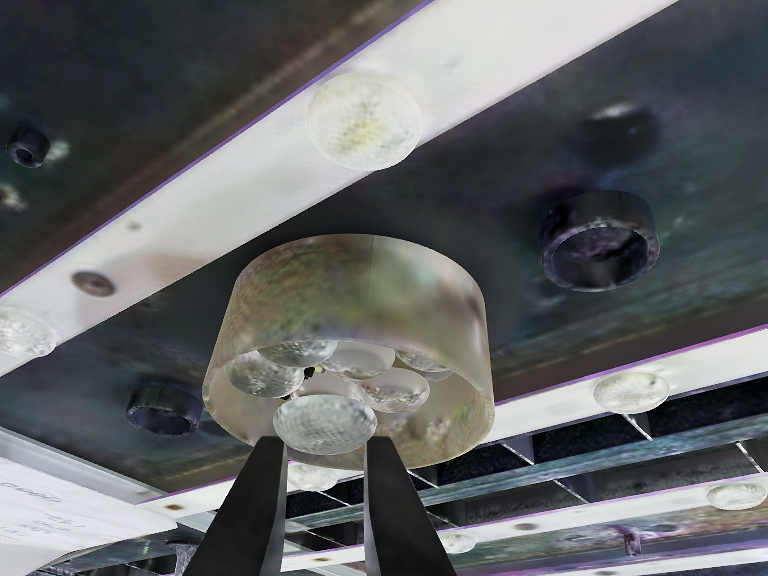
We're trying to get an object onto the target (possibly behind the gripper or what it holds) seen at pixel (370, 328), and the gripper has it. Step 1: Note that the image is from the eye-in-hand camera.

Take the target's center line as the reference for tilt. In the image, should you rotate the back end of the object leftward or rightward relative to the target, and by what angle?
Leftward, 5°

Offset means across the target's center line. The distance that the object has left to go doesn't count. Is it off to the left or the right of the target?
left

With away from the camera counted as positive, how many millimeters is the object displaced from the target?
-5 mm

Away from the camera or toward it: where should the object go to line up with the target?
Away from it

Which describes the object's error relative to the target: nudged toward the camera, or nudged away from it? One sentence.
It's nudged toward the camera.
